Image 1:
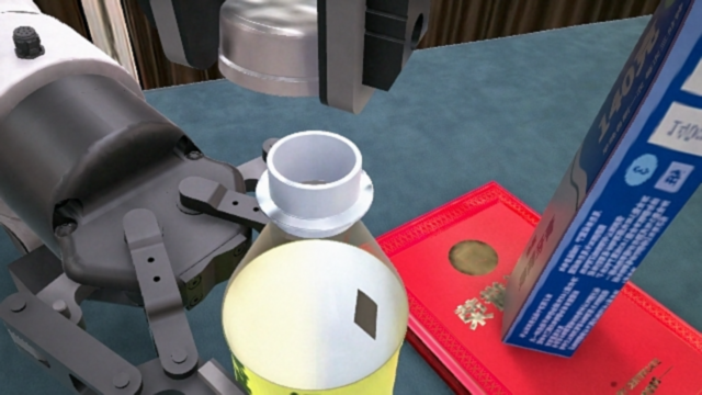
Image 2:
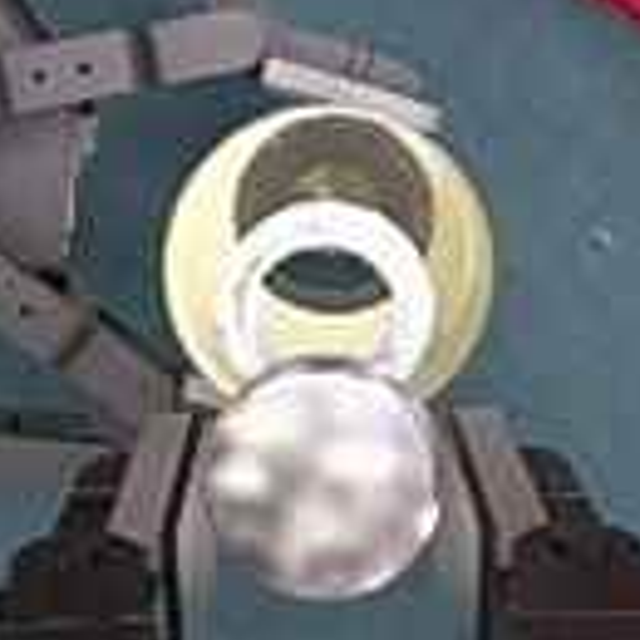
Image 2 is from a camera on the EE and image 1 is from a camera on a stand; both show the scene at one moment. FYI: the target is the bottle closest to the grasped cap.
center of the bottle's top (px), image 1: [314, 157]
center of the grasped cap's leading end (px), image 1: [287, 69]
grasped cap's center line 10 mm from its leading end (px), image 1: [290, 21]
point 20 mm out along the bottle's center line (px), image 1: [314, 90]
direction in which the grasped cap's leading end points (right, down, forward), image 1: [-0.11, 0.83, 0.55]
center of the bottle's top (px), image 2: [323, 321]
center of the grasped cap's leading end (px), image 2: [324, 469]
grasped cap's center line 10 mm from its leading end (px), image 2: [324, 479]
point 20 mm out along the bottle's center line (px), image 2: [322, 347]
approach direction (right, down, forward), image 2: [0.03, -0.14, 0.99]
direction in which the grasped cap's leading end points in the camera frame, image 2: [0.02, 0.02, 1.00]
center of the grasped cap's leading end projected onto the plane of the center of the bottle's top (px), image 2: [325, 409]
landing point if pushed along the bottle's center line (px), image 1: [292, 186]
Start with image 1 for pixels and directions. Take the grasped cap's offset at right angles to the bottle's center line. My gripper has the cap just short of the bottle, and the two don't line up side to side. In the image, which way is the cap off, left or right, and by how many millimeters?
Left, 5.8 mm
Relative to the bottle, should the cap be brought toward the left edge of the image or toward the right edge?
It should be brought toward the right edge.
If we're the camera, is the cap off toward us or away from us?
toward us
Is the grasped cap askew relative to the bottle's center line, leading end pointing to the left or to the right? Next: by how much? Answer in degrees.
left, 4.6°
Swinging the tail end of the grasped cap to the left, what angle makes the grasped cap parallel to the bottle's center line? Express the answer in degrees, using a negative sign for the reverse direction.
4.6
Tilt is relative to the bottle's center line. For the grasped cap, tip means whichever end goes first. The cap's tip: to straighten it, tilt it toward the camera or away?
Away, by 8.0°.
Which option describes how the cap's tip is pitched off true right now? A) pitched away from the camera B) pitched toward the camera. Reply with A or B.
B
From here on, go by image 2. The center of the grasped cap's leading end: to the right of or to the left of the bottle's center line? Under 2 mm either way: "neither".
neither
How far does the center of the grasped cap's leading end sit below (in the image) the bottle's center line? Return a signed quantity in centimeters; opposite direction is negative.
1.27
